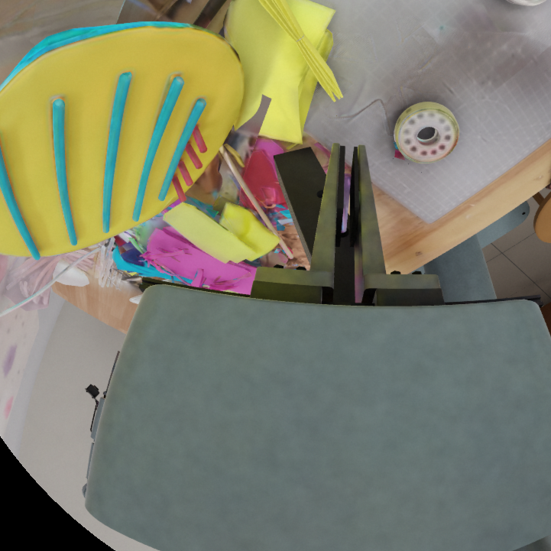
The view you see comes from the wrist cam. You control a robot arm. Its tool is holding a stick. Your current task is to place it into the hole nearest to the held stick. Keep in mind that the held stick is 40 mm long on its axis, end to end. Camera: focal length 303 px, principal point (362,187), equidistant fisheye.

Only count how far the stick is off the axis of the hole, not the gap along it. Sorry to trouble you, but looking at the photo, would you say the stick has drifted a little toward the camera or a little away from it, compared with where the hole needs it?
toward
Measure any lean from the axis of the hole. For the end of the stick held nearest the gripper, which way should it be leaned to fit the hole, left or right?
left
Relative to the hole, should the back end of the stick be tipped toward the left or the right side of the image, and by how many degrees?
Toward the left side, 5 degrees
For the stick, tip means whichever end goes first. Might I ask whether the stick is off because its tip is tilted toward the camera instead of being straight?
Yes
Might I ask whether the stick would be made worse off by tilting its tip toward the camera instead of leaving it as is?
Yes
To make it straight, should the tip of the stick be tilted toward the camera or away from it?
The tip should be tilted 14° away from the camera.
